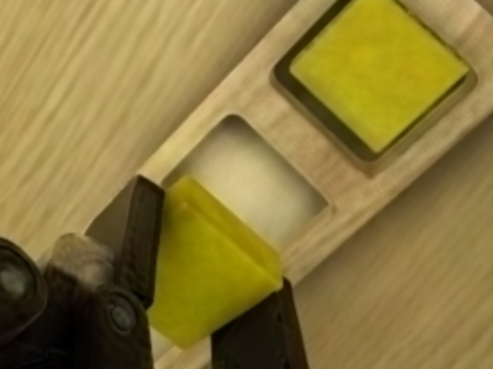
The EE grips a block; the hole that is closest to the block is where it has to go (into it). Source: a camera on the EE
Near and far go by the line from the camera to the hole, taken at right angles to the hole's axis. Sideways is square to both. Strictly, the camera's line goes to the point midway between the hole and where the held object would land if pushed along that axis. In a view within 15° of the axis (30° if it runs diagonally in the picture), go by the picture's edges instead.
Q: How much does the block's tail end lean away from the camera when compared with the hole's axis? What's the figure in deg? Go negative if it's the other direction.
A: +12
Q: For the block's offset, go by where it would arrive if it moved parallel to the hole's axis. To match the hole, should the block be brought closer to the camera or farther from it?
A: Closer
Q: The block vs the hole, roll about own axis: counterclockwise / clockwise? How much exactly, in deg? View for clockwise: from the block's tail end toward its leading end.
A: clockwise, 6°
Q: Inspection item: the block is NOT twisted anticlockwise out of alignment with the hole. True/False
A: True
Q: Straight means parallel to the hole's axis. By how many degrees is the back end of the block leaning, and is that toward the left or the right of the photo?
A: 17°, toward the right.
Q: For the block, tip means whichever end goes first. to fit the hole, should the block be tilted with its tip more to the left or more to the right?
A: right
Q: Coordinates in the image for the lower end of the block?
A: (186, 248)
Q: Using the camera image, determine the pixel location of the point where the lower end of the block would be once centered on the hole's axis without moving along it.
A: (217, 249)
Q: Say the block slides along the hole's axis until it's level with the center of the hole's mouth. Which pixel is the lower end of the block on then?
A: (211, 205)
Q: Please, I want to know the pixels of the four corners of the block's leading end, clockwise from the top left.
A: (93, 244), (188, 171), (281, 253), (185, 316)
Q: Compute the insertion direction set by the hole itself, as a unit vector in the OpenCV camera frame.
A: [0.24, -0.11, 0.96]
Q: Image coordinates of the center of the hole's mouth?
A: (236, 205)
